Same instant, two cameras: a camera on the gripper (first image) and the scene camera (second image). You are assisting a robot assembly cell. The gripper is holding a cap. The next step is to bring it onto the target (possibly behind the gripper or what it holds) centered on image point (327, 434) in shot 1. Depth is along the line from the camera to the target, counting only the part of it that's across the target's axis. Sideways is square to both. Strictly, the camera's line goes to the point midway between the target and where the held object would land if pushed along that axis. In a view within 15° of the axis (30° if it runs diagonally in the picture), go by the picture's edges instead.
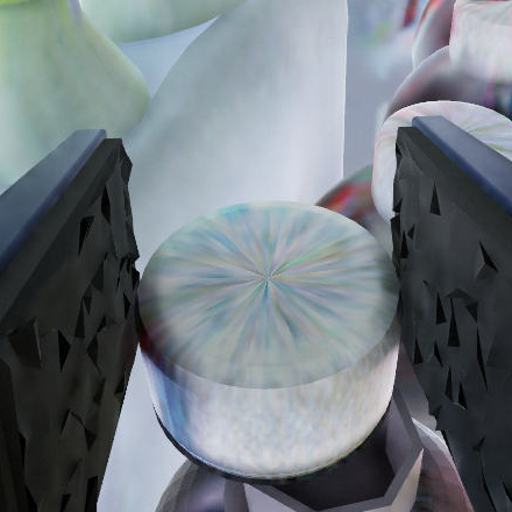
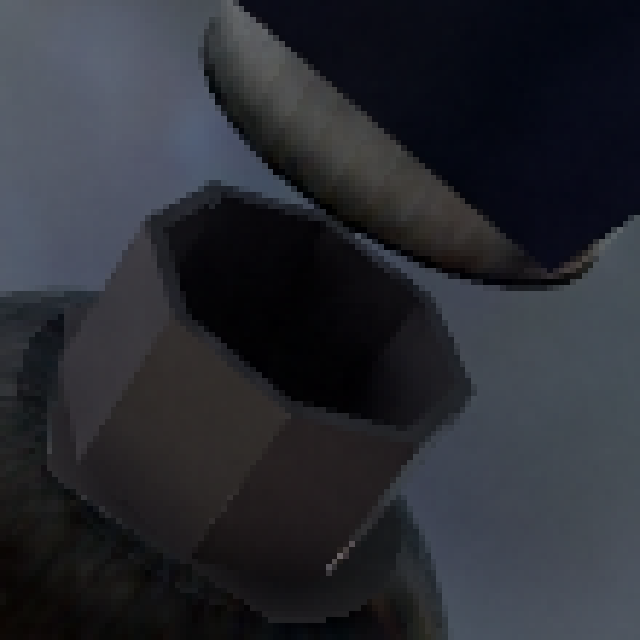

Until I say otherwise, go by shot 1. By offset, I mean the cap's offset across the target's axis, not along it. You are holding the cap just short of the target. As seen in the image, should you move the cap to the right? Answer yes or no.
Yes
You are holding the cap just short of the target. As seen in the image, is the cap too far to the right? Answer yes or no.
No
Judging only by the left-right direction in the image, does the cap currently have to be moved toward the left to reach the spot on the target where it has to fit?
No
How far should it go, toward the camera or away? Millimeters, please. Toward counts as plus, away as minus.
+1.4 mm
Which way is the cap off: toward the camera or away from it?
Away from the camera, 1.4 mm.
